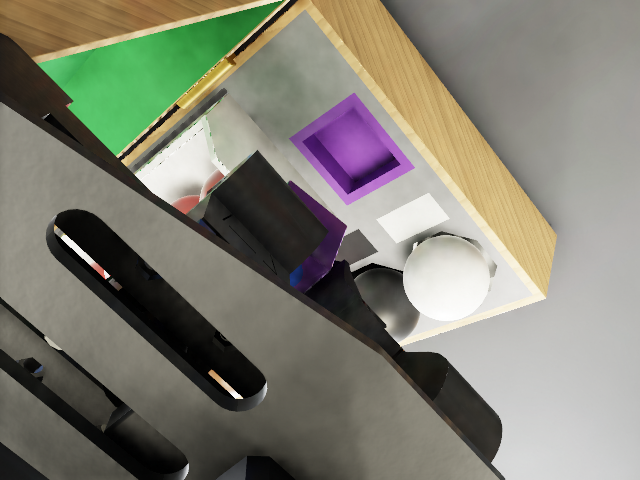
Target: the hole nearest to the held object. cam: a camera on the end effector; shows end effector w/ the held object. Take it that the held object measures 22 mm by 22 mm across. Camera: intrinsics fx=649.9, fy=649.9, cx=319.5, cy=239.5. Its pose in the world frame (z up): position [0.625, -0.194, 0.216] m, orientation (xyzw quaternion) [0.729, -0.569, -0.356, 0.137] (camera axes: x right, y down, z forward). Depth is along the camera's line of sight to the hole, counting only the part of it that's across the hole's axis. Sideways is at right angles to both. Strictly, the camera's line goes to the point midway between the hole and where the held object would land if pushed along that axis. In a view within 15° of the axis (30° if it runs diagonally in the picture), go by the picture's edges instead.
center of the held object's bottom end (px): (298, 223)
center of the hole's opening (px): (350, 152)
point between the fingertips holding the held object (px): (279, 252)
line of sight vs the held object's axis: 38 deg
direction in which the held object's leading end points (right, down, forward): [0.25, -0.57, 0.79]
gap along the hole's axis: 38.1 mm
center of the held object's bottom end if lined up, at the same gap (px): (308, 218)
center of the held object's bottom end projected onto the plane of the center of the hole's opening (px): (341, 158)

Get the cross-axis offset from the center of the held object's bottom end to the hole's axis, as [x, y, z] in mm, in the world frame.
[3.3, -2.9, 0.0]

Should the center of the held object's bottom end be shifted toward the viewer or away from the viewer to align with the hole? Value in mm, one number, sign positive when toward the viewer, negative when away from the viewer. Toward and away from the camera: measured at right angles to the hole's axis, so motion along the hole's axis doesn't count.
4.1

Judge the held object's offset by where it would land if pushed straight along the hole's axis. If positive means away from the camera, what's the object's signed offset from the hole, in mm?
+4.1 mm

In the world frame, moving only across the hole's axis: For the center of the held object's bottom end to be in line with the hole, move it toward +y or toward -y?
-y

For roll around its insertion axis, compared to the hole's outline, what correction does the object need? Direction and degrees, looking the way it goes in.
Clockwise 11°

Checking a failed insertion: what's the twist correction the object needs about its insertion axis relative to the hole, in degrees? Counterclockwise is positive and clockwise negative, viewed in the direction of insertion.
-11°

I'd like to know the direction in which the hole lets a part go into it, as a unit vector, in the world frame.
[0.00, 0.00, -1.00]

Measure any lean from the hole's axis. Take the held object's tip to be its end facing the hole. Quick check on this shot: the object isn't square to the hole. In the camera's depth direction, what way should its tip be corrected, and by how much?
Toward the camera, 7°

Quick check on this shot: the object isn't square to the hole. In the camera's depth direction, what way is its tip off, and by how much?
Away from the camera, 7°

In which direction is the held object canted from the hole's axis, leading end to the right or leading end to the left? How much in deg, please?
left, 4 deg

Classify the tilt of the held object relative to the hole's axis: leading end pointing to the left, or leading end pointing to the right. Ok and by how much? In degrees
left, 4 deg

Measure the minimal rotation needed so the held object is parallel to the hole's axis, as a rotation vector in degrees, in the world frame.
[-6, -5, 0]
